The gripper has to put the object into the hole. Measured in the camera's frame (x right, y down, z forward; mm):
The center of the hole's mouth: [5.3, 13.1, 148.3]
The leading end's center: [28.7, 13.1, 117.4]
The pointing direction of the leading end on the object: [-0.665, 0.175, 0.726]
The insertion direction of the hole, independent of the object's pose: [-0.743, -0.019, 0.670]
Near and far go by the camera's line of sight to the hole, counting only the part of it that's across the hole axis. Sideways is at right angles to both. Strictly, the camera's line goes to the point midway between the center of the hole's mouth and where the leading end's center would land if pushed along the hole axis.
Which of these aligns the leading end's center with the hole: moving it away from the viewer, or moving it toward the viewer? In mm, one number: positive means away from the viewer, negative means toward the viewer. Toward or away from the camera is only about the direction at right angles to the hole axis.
+7.3

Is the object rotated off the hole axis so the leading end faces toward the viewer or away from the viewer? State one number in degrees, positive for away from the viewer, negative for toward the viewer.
+7

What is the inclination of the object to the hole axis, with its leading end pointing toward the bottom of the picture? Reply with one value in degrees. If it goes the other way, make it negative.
+10
